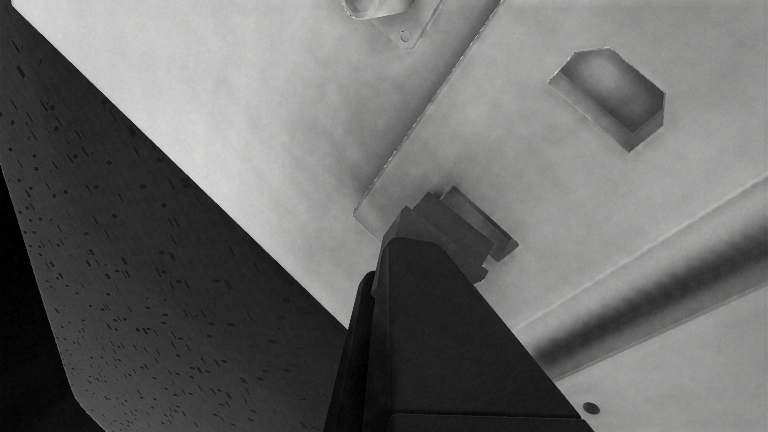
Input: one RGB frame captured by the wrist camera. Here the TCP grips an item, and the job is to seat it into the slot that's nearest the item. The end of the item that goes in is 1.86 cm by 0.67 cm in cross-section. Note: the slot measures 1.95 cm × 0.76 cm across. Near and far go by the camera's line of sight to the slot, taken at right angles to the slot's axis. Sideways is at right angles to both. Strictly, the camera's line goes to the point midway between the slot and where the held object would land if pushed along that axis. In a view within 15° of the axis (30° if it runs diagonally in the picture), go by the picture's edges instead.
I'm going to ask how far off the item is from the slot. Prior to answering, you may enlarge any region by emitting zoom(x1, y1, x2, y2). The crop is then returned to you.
zoom(380, 100, 590, 310)
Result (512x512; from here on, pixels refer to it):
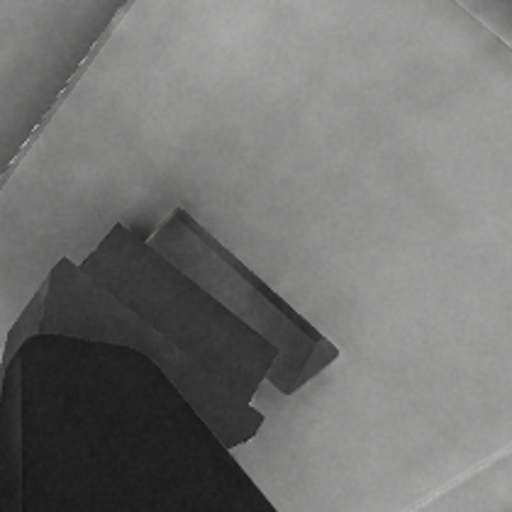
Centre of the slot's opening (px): (232, 302)
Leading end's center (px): (180, 306)
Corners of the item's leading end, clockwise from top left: (118, 222), (280, 350), (240, 387), (86, 265)
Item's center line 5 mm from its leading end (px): (157, 336)
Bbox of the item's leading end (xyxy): [86, 222, 280, 387]
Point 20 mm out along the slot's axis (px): (146, 420)
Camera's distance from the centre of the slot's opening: 9.8 cm
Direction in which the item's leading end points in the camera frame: [0.51, -0.53, 0.68]
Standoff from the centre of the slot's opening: 1.8 mm
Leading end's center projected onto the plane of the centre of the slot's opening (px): (187, 297)
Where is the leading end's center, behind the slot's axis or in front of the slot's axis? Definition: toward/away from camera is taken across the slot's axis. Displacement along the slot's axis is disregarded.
Behind
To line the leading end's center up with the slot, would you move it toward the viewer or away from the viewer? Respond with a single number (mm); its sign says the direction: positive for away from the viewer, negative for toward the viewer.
-2.6
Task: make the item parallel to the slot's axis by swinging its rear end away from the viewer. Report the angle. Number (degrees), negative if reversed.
-6.3
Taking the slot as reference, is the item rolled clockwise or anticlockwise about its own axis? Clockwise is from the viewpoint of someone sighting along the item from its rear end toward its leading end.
Anticlockwise
